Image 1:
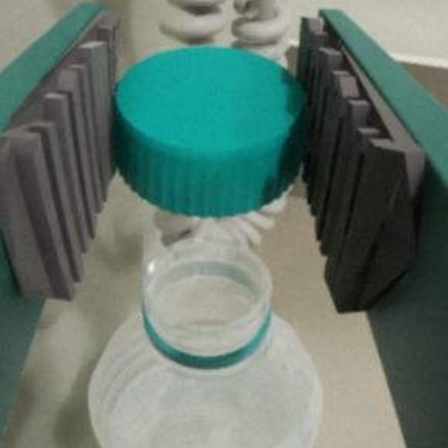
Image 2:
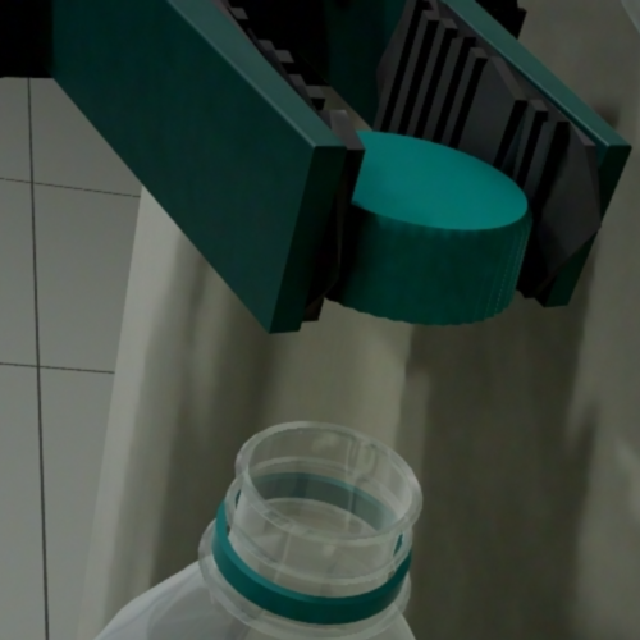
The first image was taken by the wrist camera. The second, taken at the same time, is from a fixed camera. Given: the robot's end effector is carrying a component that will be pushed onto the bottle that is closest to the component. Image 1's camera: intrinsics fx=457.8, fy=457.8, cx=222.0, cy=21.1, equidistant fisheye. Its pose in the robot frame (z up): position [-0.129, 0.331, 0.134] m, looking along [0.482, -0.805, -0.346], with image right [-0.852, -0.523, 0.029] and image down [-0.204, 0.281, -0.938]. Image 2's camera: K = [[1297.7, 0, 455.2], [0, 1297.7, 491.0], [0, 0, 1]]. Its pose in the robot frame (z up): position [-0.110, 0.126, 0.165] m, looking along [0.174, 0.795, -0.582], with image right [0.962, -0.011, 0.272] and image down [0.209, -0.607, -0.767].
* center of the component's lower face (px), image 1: (208, 148)
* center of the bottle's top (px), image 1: (207, 279)
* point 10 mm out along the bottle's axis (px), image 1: (207, 250)
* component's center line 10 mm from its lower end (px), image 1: (209, 100)
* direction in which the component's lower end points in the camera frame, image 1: [-0.04, 0.91, 0.41]
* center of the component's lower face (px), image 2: (394, 264)
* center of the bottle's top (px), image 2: (331, 476)
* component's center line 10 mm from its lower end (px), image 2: (410, 192)
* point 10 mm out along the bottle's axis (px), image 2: (347, 421)
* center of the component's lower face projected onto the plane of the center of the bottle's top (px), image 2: (334, 478)
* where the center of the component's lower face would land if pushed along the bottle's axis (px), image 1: (206, 277)

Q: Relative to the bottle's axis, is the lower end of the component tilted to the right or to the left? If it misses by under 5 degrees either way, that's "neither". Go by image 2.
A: neither

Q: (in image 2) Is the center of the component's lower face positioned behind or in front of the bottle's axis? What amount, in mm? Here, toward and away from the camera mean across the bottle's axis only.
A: in front, 0.4 mm

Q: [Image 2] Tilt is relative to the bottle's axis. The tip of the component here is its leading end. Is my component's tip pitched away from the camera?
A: No.

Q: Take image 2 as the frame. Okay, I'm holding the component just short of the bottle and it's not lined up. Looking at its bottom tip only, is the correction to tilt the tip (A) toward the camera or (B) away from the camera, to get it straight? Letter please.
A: B

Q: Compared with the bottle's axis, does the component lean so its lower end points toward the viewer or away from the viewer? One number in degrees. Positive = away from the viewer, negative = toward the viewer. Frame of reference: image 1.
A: 4

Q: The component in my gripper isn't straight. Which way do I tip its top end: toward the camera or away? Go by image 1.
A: Away from the camera.

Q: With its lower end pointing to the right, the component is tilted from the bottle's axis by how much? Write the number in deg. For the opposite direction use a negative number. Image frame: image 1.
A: 0
